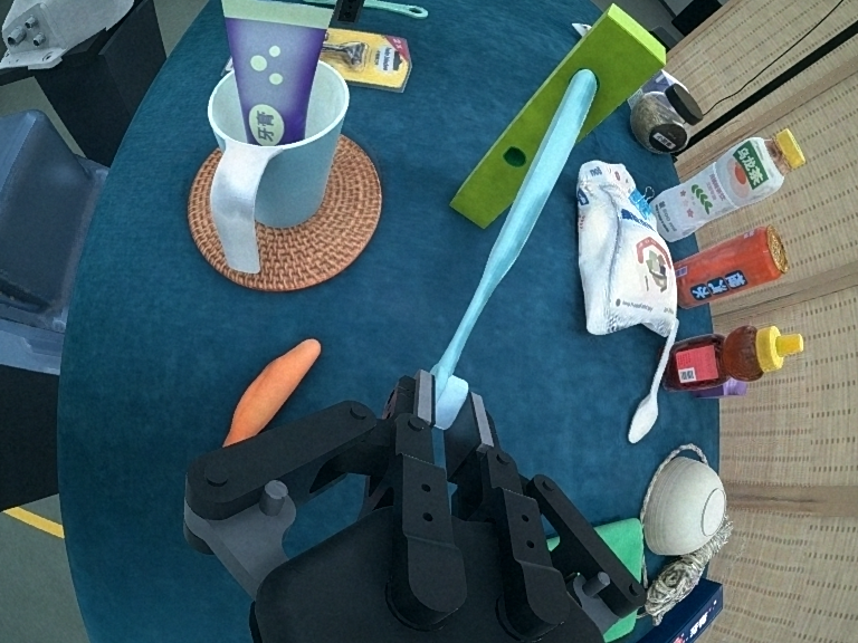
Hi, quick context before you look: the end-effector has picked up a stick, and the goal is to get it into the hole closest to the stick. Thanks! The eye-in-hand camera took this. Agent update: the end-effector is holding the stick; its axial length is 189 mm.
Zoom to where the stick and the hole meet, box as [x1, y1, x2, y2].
[540, 20, 660, 140]
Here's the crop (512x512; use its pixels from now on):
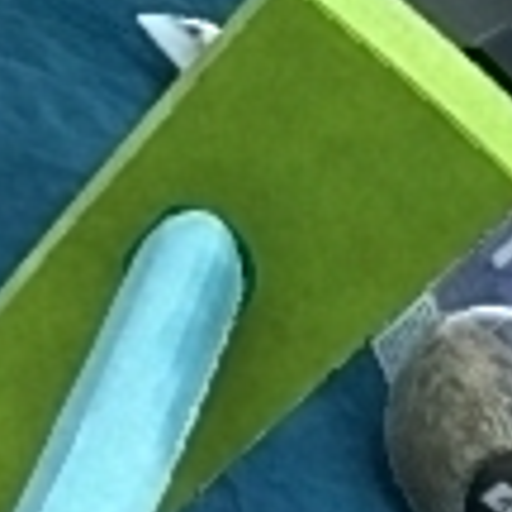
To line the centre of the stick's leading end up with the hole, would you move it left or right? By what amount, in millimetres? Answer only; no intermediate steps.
left, 0.1 mm
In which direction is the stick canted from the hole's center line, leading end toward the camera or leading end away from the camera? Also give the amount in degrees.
toward, 22.6°
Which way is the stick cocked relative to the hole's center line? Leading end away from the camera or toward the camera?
toward
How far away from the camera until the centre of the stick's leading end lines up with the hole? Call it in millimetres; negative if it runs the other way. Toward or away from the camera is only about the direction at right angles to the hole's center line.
7.5
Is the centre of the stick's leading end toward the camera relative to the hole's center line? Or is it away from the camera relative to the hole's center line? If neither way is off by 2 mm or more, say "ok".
toward
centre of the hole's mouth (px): [187, 267]
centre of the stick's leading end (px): [204, 230]
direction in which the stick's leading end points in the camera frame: [0.45, -0.89, -0.05]
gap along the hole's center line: 3.4 mm
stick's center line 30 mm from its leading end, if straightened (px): [160, 331]
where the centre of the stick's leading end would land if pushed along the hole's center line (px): [208, 220]
